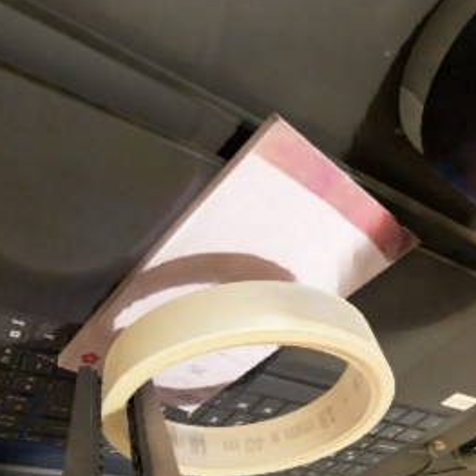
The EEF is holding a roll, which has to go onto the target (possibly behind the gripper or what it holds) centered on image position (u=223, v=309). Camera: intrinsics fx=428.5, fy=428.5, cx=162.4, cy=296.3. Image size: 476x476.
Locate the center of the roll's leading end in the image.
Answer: [234, 373]

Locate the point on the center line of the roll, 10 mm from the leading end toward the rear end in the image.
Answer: [238, 396]

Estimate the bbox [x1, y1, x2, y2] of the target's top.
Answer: [52, 114, 422, 413]

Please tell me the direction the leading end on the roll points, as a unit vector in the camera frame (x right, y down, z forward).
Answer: [-0.02, -0.69, 0.72]

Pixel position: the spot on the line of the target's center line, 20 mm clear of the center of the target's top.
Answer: [233, 345]

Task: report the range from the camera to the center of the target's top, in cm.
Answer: 18.5 cm

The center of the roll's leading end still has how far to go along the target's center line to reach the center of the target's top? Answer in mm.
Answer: 32.4 mm

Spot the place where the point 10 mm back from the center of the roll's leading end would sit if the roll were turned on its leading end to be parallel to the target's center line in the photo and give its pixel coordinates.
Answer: [240, 396]

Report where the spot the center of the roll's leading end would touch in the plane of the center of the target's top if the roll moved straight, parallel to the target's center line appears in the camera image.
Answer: [217, 311]

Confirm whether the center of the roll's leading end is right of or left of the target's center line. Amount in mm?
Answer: 2.8 mm left

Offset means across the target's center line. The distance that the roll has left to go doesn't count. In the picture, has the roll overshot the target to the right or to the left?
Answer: It has overshot to the left.

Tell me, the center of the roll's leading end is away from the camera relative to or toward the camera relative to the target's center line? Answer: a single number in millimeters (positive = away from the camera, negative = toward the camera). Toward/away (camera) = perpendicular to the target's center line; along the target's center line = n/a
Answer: 0.1
